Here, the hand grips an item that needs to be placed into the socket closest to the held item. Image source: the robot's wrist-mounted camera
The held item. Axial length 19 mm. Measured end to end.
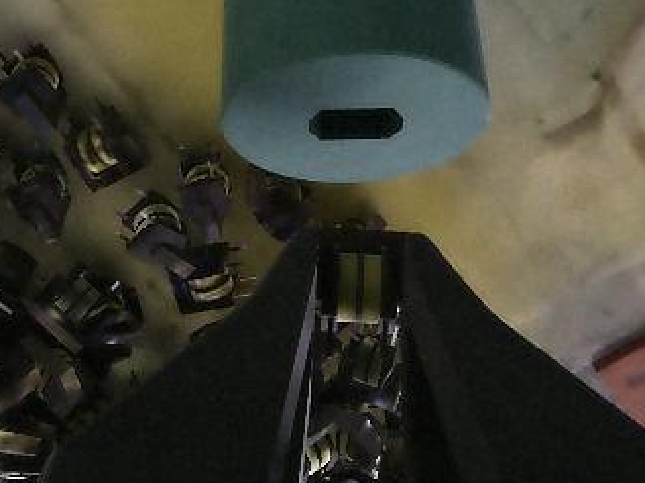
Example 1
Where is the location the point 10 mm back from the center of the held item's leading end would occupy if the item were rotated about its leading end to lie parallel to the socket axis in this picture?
(364, 294)

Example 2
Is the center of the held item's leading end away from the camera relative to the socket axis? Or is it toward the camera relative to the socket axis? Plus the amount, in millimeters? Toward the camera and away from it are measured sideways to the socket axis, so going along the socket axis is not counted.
5.4 mm away

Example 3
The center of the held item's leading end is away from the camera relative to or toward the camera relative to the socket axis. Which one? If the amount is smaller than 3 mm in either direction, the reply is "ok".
Away

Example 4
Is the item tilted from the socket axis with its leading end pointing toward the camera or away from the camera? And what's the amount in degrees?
4 deg toward

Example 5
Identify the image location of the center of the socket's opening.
(355, 124)

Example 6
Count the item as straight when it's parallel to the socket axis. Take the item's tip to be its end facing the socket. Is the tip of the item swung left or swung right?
It's swung right.

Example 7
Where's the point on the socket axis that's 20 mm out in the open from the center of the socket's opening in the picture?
(363, 240)

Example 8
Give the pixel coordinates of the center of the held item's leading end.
(360, 232)

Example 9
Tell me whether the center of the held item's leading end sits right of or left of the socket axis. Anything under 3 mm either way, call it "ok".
ok

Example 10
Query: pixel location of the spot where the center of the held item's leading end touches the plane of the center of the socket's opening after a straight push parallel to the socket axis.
(355, 139)

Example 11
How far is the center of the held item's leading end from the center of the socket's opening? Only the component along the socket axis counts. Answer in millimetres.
16.5 mm
